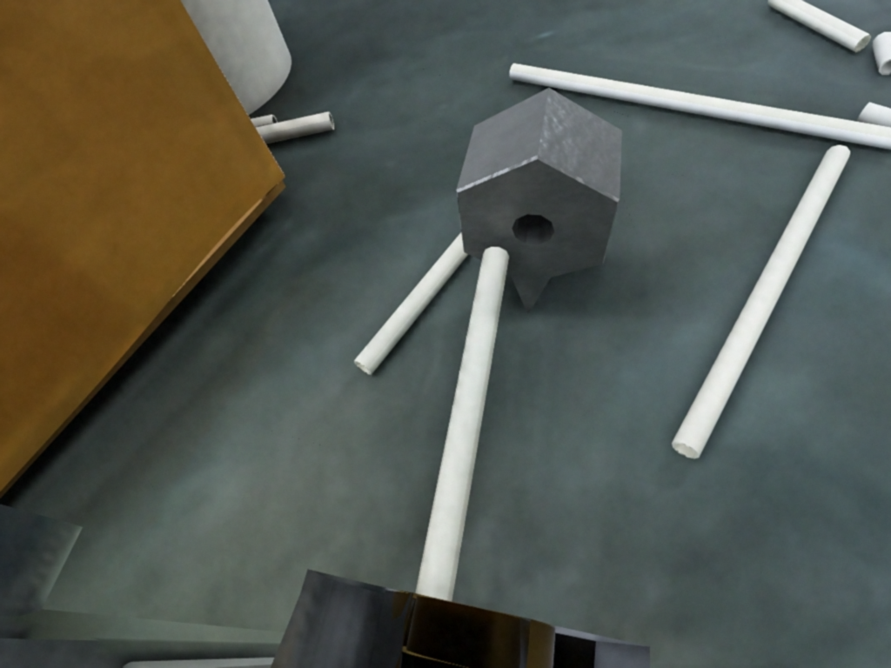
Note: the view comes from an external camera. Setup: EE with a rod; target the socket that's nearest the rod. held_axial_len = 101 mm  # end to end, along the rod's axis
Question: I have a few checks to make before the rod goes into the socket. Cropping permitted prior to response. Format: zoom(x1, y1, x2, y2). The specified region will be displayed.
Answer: zoom(370, 160, 580, 370)
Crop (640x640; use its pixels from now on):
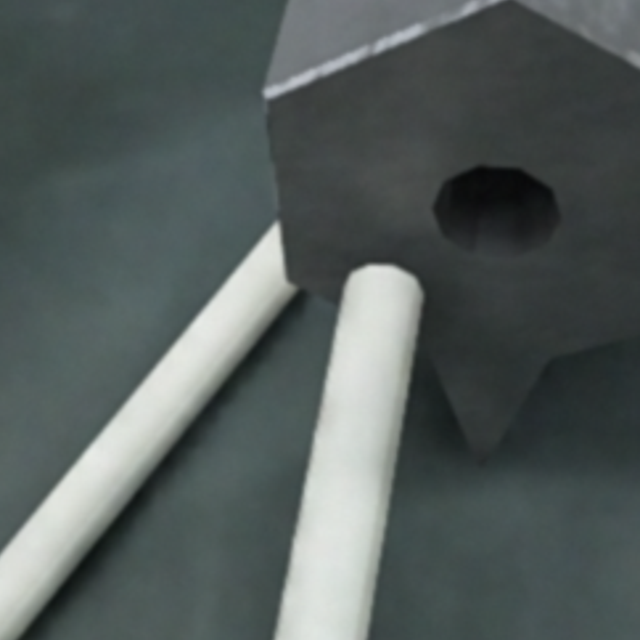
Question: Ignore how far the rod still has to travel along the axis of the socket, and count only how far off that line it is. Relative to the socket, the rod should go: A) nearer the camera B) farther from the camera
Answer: A
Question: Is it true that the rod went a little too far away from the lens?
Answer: Yes
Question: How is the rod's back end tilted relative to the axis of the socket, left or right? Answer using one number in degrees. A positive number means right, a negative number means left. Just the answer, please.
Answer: 1
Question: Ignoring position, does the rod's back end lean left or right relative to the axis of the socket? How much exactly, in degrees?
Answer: 1° right
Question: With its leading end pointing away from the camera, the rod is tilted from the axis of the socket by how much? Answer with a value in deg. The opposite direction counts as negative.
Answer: -1
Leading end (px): [383, 291]
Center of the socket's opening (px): [496, 213]
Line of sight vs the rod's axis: 51°
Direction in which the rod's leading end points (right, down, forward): [0.19, -0.85, 0.49]
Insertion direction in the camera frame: [0.20, -0.84, 0.51]
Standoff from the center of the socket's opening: 4.1 mm
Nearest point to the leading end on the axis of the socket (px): [488, 259]
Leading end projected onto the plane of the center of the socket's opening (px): [392, 246]
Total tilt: 2°
